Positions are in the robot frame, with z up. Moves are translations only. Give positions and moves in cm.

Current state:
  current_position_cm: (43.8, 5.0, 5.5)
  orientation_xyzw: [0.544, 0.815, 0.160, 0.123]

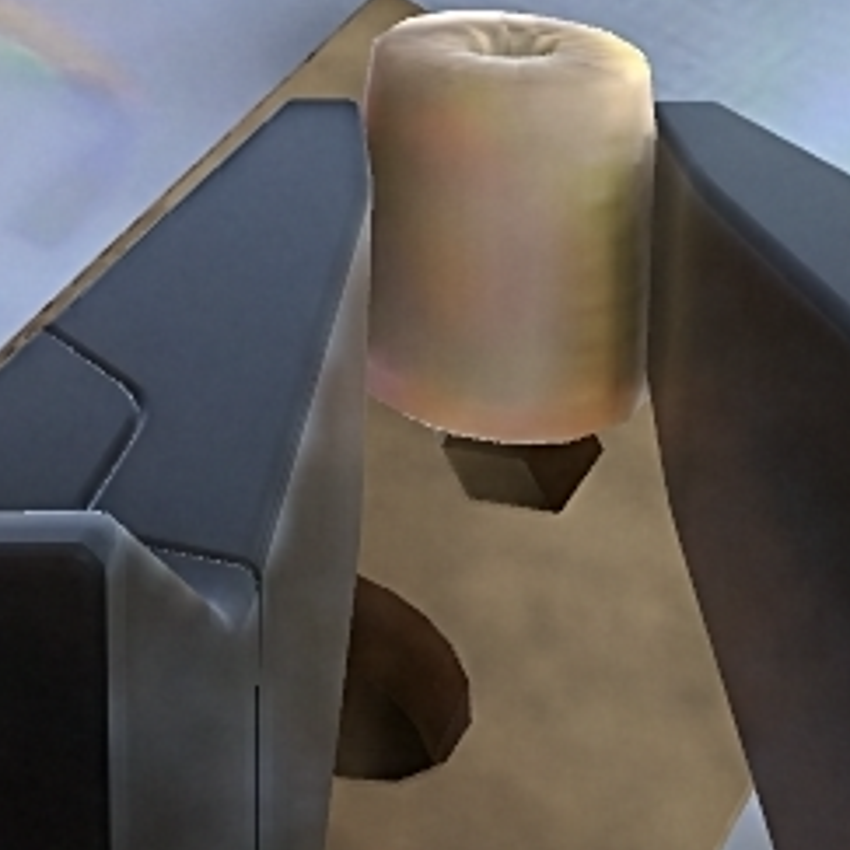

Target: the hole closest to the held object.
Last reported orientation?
[0.544, 0.815, 0.160, 0.123]
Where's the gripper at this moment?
(43.8, 5.0, 5.5)
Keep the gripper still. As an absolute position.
(43.8, 5.0, 5.5)
